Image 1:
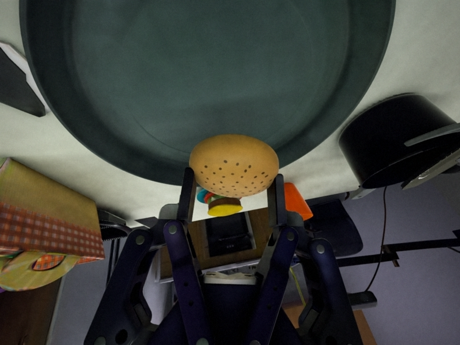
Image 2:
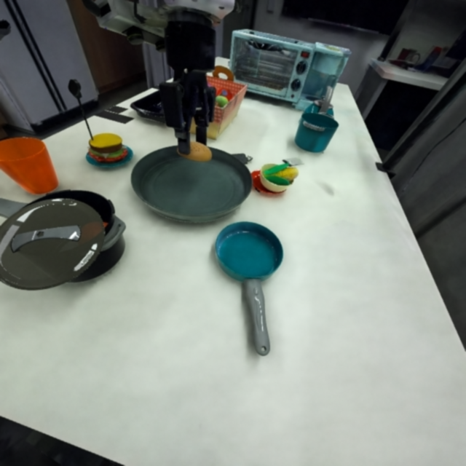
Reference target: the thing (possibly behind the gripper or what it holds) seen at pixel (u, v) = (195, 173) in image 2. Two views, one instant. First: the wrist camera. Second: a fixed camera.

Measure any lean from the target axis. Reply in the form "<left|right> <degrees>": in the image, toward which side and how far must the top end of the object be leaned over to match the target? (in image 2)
left 10
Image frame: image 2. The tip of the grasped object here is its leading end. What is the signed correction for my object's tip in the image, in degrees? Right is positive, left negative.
10°
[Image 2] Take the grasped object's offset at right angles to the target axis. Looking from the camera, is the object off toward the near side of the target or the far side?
Far side
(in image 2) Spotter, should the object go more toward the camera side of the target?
Yes
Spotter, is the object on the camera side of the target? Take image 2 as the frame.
No
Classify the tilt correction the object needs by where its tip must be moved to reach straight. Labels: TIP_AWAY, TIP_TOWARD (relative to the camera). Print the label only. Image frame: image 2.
TIP_AWAY
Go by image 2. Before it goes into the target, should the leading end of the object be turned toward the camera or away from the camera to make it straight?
away
